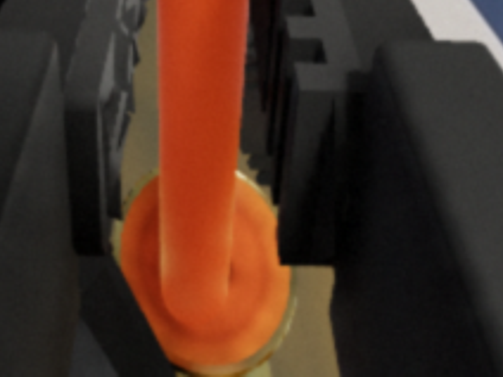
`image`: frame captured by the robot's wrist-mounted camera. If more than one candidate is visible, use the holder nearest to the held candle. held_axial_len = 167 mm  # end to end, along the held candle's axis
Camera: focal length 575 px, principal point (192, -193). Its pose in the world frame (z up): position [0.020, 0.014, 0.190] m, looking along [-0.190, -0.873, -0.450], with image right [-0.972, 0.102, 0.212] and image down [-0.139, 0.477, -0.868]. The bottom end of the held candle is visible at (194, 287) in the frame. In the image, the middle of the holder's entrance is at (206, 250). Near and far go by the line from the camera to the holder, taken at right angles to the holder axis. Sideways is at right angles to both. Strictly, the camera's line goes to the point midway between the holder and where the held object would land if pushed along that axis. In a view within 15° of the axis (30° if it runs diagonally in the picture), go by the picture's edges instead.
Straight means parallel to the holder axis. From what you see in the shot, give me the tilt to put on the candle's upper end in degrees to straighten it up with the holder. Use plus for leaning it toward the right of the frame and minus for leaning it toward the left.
11°

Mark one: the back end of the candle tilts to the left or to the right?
left

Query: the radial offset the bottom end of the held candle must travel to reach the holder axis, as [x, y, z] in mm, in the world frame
[-3.2, -6.0, 0.0]

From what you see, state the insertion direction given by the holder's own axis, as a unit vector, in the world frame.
[0.00, 0.00, -1.00]

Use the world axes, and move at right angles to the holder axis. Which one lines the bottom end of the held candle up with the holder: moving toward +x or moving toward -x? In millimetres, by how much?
3 mm -x

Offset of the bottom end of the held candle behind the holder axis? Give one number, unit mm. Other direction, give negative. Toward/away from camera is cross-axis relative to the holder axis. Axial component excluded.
-7

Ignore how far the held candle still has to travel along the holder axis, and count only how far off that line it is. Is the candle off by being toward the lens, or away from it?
Toward the lens, 7 mm.
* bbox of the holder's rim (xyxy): [124, 166, 286, 359]
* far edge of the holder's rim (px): (237, 178)
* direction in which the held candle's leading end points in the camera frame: [-0.01, 0.90, 0.44]
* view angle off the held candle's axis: 24 degrees
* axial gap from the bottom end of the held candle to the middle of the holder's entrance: 1 mm
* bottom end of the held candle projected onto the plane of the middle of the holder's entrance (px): (193, 290)
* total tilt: 11 degrees
